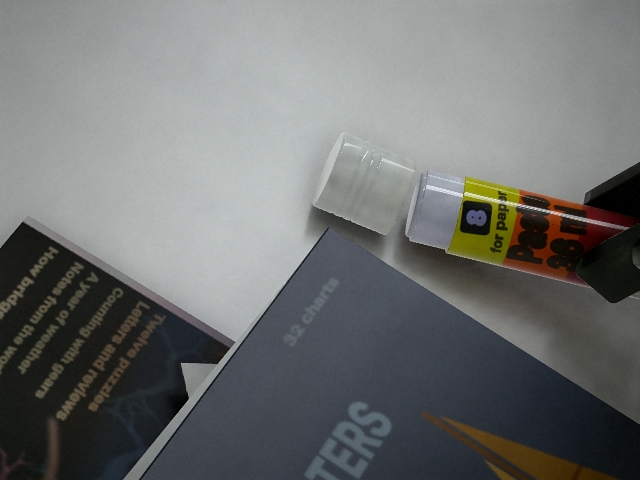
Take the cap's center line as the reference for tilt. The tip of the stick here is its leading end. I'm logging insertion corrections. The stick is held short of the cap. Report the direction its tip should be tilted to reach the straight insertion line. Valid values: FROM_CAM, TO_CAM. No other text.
TO_CAM
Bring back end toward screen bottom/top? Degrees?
Toward screen bottom, 9.0°
